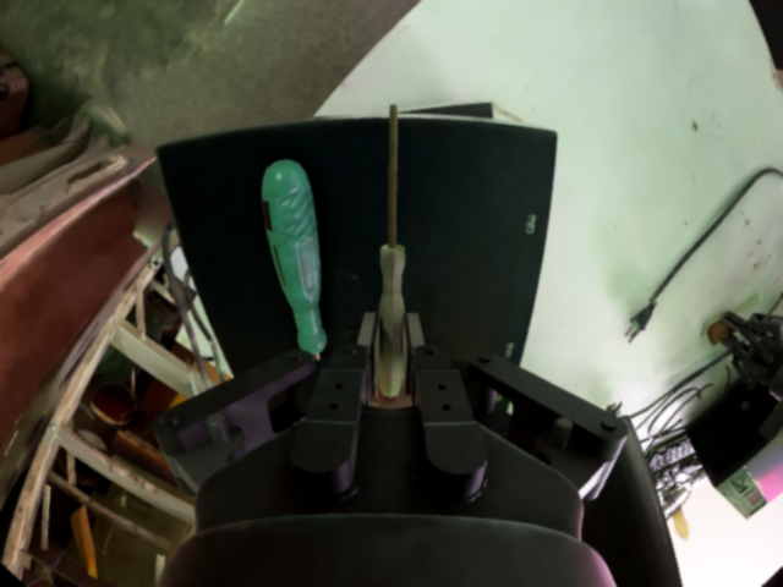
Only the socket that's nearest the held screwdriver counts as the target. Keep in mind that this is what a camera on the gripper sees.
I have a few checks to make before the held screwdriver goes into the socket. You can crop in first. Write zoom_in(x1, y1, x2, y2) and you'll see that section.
zoom_in(340, 290, 470, 420)
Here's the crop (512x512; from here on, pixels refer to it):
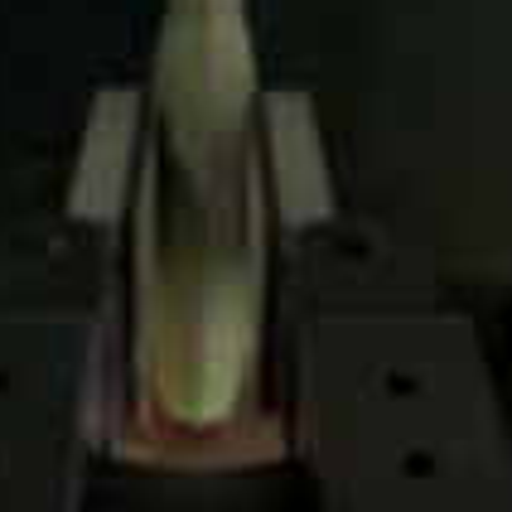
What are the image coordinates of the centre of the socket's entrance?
(185, 408)
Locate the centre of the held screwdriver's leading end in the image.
(197, 397)
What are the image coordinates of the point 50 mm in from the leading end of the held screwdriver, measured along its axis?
(200, 53)
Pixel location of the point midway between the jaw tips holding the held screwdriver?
(201, 191)
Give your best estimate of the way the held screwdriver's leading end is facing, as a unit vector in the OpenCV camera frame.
[-0.01, 0.91, 0.41]
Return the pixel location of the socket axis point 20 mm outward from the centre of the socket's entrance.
(183, 305)
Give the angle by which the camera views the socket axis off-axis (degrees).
40 degrees
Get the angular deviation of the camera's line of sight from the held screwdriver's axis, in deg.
50 degrees
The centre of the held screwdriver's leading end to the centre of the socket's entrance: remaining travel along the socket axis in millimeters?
3 mm
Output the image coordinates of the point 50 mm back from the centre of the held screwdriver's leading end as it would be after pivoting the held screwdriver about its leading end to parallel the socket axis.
(196, 93)
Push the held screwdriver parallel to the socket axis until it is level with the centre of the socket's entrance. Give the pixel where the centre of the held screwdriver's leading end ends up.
(197, 410)
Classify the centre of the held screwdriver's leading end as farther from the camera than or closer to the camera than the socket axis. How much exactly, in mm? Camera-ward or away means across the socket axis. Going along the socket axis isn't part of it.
0 mm
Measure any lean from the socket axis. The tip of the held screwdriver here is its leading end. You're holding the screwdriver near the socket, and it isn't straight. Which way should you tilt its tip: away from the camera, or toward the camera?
away
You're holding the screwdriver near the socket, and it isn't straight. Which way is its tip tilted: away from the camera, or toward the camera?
toward
